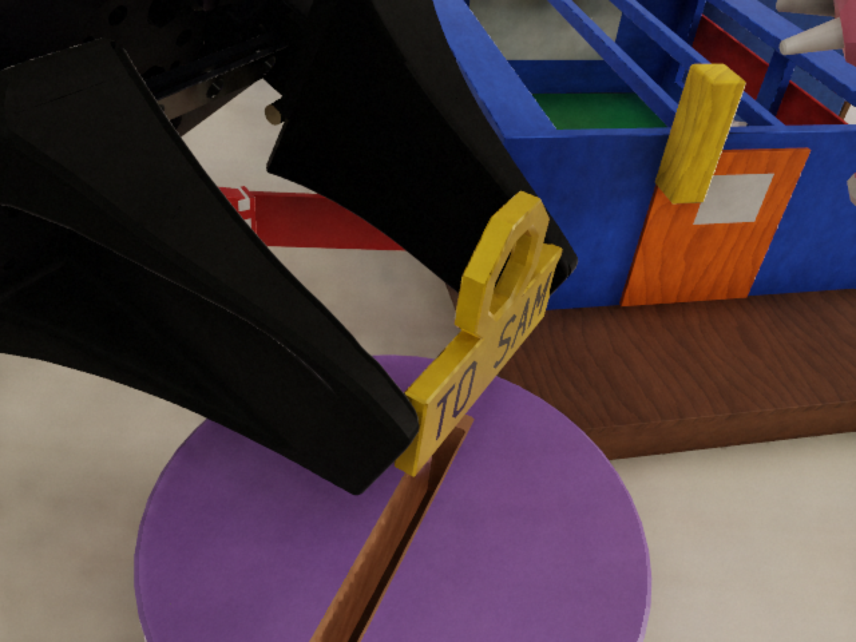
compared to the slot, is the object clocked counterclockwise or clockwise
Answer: clockwise

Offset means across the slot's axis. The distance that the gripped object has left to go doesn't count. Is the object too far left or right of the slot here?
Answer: right

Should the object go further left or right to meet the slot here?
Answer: left

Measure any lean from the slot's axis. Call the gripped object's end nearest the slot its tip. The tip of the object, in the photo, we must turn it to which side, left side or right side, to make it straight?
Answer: right

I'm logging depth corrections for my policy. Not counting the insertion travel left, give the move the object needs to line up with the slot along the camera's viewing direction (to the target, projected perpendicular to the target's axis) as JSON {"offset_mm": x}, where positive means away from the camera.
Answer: {"offset_mm": -17.4}
